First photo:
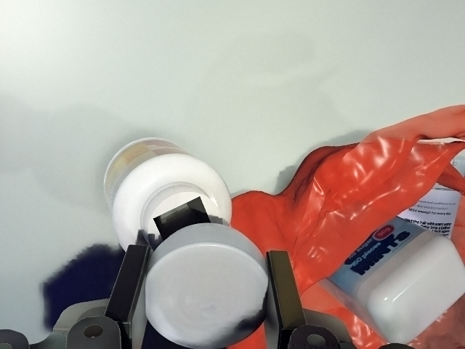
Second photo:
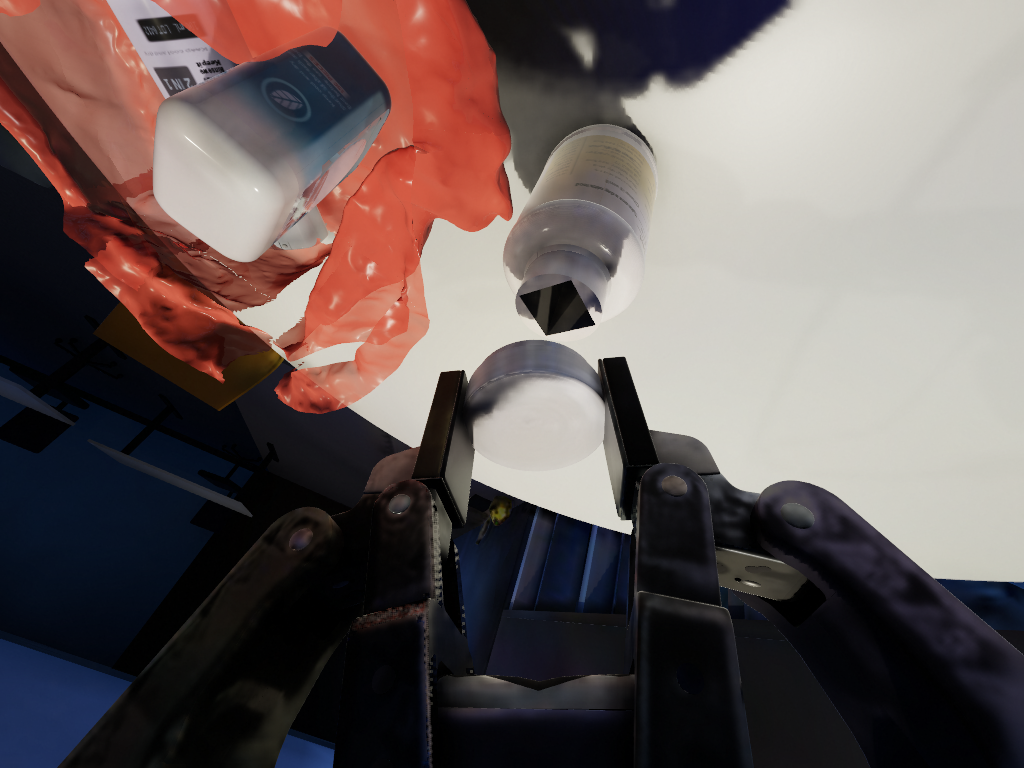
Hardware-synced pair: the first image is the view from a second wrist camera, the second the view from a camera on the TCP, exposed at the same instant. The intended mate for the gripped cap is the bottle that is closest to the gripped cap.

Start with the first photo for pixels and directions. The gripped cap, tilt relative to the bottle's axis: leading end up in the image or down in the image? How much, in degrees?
up, 10°
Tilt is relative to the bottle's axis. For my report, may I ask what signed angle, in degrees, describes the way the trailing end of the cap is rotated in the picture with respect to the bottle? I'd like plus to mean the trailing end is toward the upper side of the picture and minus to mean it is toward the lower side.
-10°
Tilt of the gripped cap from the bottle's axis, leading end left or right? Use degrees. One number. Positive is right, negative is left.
16
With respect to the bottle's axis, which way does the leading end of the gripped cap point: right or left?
right
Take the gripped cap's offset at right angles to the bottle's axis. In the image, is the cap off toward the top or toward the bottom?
Bottom
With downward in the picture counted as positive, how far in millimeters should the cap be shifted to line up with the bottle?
-2.2 mm
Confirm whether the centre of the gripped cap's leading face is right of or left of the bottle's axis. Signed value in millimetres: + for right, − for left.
-1.8
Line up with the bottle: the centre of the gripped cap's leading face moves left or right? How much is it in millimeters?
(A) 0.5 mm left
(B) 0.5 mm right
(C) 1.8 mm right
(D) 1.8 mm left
C
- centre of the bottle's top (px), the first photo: (186, 229)
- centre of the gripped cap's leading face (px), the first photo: (207, 270)
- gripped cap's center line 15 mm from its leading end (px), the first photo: (207, 298)
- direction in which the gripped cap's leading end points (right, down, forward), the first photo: [-0.04, -0.38, 0.92]
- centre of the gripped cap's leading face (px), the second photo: (534, 389)
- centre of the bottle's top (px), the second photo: (557, 310)
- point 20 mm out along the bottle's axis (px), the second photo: (543, 351)
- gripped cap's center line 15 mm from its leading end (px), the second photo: (534, 426)
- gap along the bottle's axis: 37.6 mm
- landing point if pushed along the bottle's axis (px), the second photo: (561, 306)
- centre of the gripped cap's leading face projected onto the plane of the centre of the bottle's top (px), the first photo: (182, 234)
